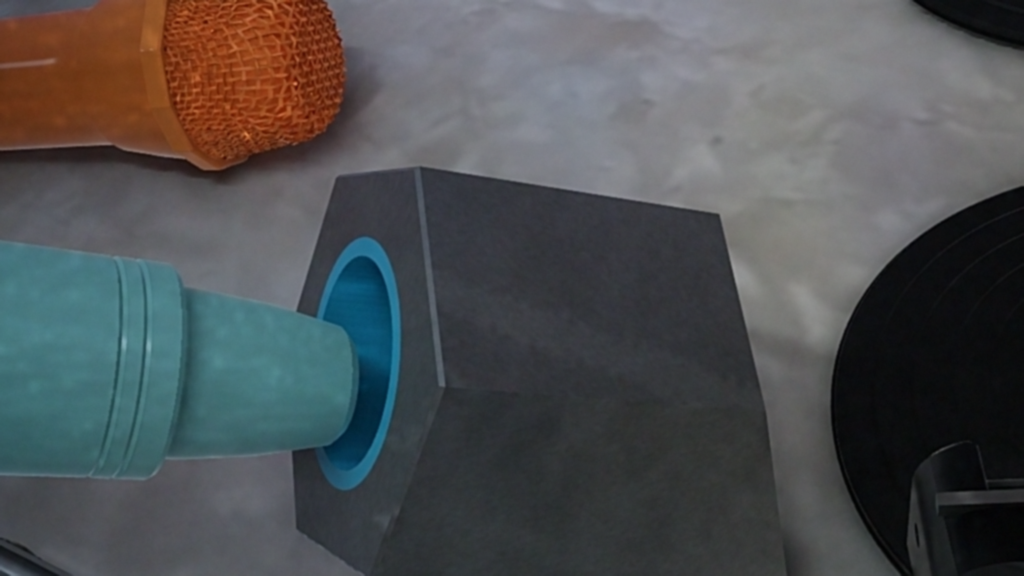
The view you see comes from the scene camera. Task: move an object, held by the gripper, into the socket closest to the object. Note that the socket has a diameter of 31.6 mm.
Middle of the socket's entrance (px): (350, 362)
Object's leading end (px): (340, 386)
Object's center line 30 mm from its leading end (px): (129, 367)
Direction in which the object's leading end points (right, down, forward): [0.89, 0.11, 0.45]
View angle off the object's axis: 70 deg
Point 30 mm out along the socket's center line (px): (143, 345)
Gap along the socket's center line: 2 mm
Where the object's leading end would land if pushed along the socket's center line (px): (352, 386)
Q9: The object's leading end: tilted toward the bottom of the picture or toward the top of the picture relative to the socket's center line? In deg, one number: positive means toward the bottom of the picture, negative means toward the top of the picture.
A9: 1
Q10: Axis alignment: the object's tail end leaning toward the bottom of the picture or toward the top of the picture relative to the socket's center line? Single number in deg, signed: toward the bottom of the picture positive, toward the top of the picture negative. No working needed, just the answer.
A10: -1
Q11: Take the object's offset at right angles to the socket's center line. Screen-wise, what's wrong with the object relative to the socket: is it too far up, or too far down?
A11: It's too far down on the screen.
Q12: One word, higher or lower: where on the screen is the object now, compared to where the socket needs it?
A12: lower
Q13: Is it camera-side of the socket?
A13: Yes.
